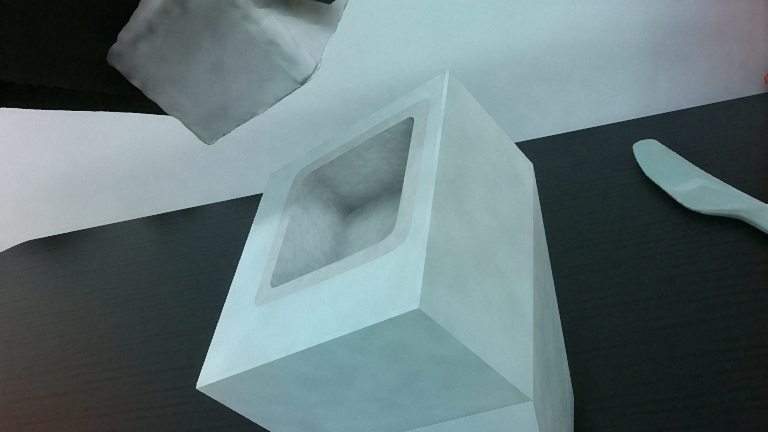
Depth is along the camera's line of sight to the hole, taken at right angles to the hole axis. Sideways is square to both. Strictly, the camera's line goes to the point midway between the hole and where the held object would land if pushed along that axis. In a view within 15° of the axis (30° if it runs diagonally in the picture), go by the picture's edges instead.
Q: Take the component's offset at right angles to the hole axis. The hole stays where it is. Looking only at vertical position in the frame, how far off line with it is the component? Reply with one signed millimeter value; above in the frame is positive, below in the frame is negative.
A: +13.4 mm
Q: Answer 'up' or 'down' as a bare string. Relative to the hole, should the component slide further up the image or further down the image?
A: down
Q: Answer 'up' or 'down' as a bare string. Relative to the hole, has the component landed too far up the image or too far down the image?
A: up
